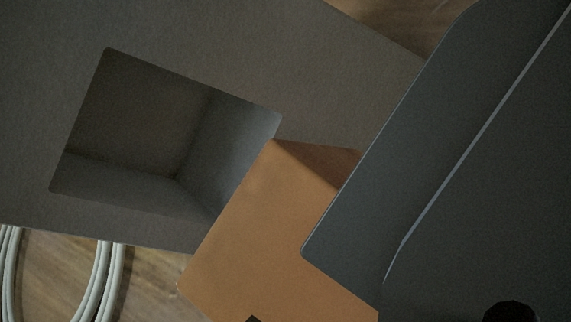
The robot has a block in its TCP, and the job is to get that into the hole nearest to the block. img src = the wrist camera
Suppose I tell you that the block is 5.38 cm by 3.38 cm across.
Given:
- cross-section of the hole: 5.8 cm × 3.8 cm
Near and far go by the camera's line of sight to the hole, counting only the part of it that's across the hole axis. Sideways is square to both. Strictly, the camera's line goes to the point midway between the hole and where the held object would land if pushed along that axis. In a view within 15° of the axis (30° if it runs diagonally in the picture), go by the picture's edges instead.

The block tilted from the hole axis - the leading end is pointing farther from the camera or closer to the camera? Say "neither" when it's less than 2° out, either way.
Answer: Closer
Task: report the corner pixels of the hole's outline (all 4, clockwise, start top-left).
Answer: [105, 45], [283, 114], [232, 229], [46, 191]
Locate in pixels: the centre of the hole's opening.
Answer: [176, 149]
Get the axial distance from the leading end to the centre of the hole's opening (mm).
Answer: 44.0
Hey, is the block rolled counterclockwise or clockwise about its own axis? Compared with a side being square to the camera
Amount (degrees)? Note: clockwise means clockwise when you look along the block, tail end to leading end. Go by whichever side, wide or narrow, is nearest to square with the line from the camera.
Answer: 17° counterclockwise
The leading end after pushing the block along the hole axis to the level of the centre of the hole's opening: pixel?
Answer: [186, 138]
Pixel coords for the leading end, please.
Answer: [277, 206]
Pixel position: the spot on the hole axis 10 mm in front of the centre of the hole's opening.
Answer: [193, 163]
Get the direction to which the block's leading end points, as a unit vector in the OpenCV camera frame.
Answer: [-0.75, -0.58, 0.32]
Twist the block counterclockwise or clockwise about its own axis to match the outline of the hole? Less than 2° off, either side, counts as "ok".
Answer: ok
